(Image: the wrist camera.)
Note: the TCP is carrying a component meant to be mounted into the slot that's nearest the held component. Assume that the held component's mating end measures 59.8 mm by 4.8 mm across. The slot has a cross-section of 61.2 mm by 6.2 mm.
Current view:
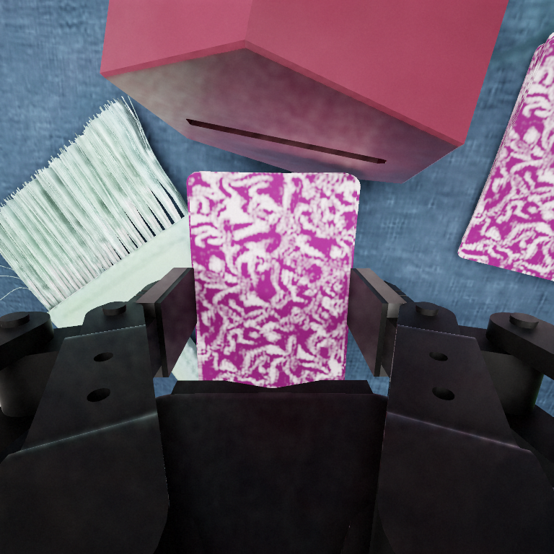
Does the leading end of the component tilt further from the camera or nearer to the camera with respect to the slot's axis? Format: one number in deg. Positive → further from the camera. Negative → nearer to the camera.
-6
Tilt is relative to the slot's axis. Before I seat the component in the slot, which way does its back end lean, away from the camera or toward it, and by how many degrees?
Away from the camera, by 6 degrees.
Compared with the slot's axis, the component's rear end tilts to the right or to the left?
Right
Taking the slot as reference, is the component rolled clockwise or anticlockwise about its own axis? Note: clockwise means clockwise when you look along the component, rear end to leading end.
Clockwise
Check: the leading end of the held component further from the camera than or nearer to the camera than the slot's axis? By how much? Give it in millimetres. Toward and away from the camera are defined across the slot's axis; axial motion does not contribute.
12.7 mm further
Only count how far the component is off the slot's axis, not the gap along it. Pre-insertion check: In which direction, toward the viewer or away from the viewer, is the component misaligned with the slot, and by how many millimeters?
Away from the viewer, 12.7 mm
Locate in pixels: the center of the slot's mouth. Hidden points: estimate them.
(283, 141)
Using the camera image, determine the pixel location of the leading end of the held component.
(273, 171)
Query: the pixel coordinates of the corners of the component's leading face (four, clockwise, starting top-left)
(187, 170), (355, 172), (352, 172), (191, 171)
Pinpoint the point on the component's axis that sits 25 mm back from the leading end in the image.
(272, 244)
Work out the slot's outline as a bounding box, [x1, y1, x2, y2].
[186, 118, 386, 163]
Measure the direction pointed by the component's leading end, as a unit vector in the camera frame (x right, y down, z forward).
[0.01, -0.96, -0.27]
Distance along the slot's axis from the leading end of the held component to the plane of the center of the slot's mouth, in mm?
7.2 mm
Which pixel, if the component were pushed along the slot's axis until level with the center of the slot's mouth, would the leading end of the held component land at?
(277, 150)
